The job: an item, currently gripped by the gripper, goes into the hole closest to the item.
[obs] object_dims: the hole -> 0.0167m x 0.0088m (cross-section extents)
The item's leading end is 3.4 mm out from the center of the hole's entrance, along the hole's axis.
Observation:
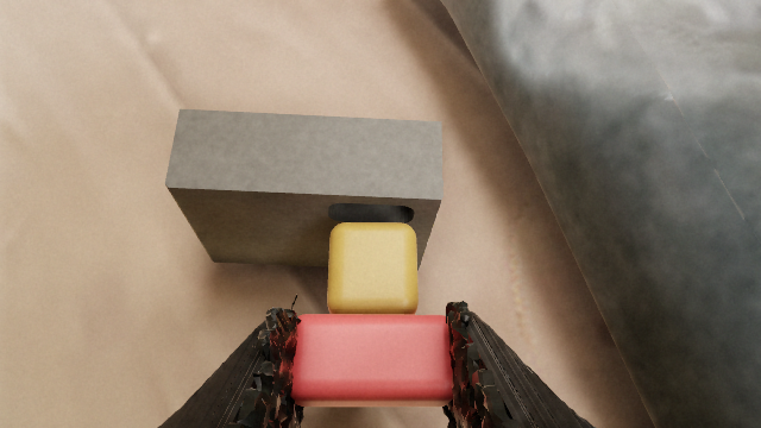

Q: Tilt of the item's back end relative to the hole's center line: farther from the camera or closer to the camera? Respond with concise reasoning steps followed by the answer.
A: Leading end at [373, 226]
30 mm back along its center line: [372, 389]
If it were straight, that would be at [367, 391]
The difference has a component of 1.8 px closer to the camera
At about 0.85 px/mm, that's 1.8 / 0.85 = 2.1 mm
Its back end leans asin(2.1 / 30) = 4° that way, so its leading end points farther from the camera
Answer: closer
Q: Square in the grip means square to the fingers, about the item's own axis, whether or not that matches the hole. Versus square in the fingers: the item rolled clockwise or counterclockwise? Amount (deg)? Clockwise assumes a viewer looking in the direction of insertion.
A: clockwise, 1°
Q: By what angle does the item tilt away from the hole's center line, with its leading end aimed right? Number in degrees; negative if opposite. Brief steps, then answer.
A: Leading end at [373, 226]
30 mm back along its center line: [372, 389]
If it were straight, that would be at [367, 391]
The difference has a component of 5.1 px right
At about 6.02 px/mm, that's 5.1 / 6.02 = 0.8 mm
Its back end leans asin(0.8 / 30) = 2° that way, so its leading end points left
Answer: -2
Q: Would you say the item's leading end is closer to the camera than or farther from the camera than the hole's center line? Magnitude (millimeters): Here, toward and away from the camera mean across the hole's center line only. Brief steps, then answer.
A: Leading end at [373, 226], hole at [370, 213]
Gap along the axis ≈ 3.4 mm
Pushed straight in, it lands at [373, 210]
Its miss has a component of 3.8 px closer to the camera
Scale that way ≈ 2.16 px/mm
Offset = 3.8 / 2.16 = 1.8 mm
Answer: closer, 1.8 mm
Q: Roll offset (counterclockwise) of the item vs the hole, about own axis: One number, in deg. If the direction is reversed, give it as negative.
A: 2
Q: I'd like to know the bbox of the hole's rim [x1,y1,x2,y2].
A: [327, 203, 414, 224]
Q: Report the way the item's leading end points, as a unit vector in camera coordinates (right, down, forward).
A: [-0.01, -0.88, 0.47]
